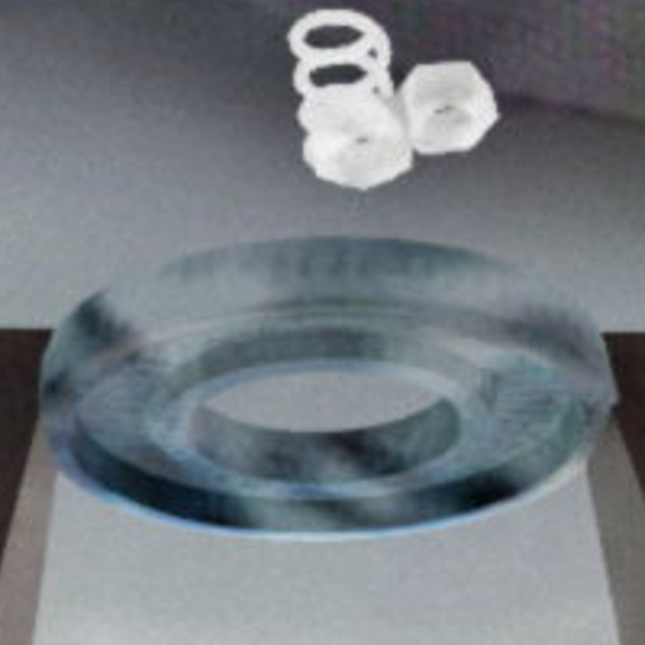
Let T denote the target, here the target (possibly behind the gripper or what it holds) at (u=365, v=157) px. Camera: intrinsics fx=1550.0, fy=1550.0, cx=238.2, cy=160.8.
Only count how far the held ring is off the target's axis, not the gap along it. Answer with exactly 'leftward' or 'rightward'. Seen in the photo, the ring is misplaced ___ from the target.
leftward

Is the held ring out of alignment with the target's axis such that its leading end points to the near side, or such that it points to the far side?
Near side

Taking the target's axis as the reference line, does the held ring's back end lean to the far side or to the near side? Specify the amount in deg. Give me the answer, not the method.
8° to the far side

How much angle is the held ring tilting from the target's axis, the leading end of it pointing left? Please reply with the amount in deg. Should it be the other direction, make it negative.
-4

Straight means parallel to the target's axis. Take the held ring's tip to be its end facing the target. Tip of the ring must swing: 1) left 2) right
1

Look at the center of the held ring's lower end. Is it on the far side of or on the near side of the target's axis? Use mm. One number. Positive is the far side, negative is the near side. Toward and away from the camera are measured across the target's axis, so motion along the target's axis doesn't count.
1

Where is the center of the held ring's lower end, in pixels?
[322, 377]

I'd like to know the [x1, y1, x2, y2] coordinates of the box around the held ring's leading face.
[42, 235, 605, 481]

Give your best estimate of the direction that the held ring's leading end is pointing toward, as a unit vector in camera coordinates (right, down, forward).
[0.00, -0.84, 0.55]

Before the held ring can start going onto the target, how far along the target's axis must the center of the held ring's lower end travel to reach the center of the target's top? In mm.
23 mm

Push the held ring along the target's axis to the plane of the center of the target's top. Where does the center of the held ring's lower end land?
[299, 173]
